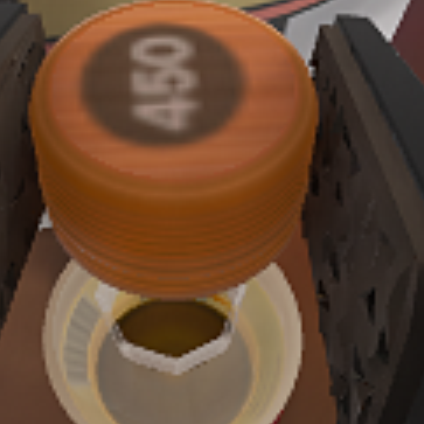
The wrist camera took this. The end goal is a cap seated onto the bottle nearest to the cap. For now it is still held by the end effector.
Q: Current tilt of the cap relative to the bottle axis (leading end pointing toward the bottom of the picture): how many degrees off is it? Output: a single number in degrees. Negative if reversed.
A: 16
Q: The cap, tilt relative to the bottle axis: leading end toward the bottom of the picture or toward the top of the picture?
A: down
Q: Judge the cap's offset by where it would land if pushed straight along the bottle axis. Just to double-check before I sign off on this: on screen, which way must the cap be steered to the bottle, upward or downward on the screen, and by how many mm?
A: Downward, 5 mm
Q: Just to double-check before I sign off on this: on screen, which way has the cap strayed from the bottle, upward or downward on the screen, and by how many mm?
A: Upward, 5 mm
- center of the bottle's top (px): (170,292)
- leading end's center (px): (174,187)
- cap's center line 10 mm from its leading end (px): (173,135)
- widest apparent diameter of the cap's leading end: 254 px
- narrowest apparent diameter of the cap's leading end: 206 px
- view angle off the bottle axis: 12 deg
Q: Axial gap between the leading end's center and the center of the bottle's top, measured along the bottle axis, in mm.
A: Can't tell exactly when looking along the axis: roughly 33 to 46 mm. A look from the side would settle it.
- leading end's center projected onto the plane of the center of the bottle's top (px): (174,264)
